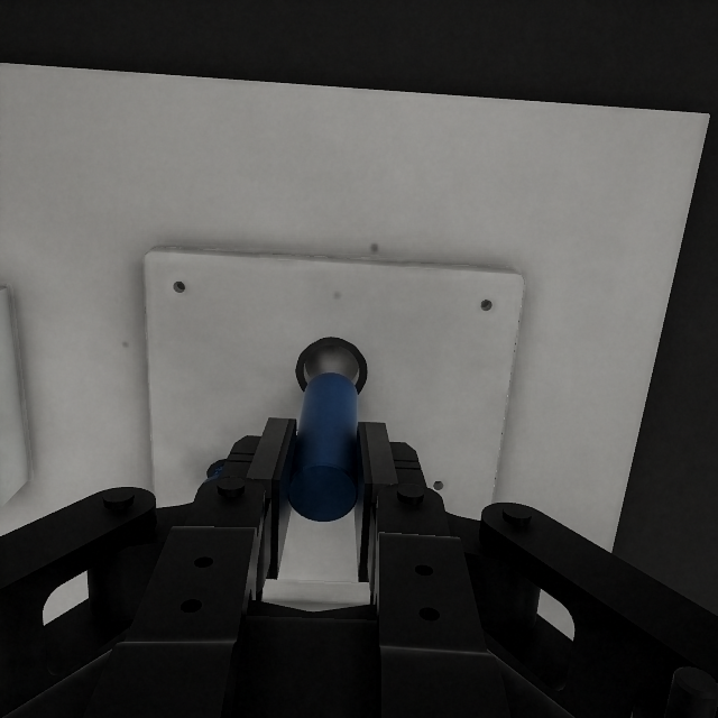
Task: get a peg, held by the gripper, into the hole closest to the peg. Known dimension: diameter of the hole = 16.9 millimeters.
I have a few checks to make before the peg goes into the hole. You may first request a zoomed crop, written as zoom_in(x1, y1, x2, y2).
zoom_in(200, 290, 420, 510)
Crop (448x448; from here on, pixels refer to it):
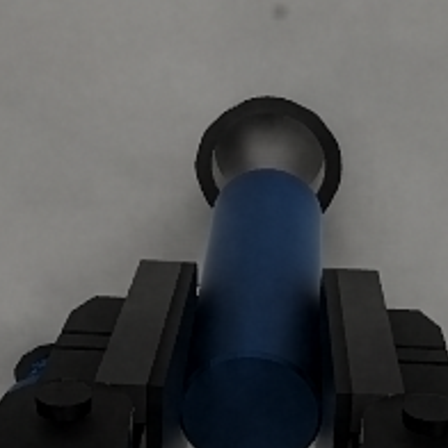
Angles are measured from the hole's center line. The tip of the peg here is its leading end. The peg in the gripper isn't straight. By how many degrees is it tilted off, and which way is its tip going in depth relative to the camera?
4°, tip toward the camera
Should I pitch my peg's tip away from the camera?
Yes.
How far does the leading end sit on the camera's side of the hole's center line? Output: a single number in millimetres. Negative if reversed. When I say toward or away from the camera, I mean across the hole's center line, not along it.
-5.2
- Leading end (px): (267, 216)
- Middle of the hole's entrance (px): (268, 166)
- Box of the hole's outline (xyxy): [210, 112, 325, 219]
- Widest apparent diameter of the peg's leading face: 109 px
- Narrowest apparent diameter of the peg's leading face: 97 px
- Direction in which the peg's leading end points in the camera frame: [0.00, -0.39, 0.92]
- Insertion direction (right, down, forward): [-0.02, -0.32, 0.95]
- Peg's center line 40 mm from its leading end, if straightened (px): (259, 344)
